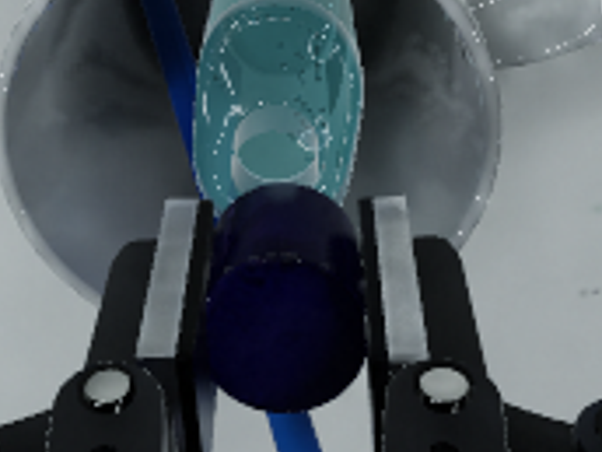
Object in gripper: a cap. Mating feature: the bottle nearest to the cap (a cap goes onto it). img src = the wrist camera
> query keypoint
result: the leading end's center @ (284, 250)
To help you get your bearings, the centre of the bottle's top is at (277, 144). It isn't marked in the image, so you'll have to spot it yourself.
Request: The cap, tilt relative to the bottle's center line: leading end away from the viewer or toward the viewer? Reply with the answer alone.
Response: away
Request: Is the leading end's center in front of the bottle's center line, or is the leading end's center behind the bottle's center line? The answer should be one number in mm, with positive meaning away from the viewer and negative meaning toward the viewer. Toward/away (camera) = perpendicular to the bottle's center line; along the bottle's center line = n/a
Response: 0
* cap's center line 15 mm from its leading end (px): (282, 297)
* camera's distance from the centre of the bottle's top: 20.4 cm
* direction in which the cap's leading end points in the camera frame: [0.09, -0.27, 0.96]
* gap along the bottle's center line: 34 mm
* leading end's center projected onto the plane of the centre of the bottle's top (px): (287, 147)
